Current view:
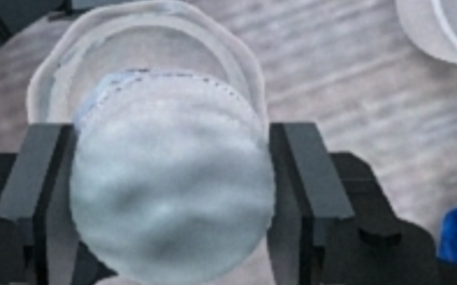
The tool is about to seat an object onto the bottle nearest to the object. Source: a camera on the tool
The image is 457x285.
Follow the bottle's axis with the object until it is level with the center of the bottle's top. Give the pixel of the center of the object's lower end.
[170, 153]

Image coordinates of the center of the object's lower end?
[171, 157]

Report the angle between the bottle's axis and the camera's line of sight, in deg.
3°

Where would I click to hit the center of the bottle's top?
[142, 140]

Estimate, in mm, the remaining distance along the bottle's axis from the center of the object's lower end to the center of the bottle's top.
Unclear from nearly end-on: probably 1 to 20 mm. A side view would settle it.

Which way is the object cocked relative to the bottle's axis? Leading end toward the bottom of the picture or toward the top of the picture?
Up

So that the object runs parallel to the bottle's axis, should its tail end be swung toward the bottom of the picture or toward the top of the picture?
Up

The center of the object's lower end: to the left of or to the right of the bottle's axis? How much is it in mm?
Right, 4.9 mm

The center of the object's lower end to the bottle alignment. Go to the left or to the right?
Left

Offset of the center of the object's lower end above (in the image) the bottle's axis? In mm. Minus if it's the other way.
-2.4

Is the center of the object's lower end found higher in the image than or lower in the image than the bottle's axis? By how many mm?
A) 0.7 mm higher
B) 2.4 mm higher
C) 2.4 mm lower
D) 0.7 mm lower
C

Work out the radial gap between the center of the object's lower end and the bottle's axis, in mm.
5.4 mm
